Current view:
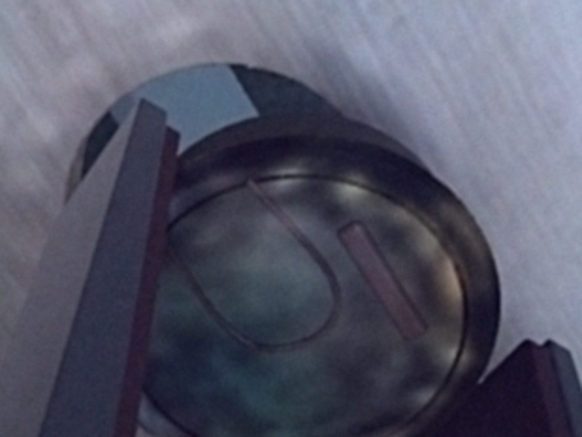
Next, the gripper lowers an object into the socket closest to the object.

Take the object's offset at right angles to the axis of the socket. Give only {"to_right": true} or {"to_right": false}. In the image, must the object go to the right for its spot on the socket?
{"to_right": false}
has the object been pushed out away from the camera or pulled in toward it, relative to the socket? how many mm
pulled in toward the camera, 1.0 mm
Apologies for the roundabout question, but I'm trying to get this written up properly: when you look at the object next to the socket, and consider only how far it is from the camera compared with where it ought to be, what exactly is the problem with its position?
It's too close to the camera
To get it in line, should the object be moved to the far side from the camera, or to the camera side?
To the far side from the camera, 1.0 mm.
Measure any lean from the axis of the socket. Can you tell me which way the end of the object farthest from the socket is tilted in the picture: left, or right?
Right
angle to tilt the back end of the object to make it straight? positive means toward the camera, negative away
+7°
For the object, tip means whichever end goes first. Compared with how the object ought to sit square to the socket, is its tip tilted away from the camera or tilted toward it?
Toward it
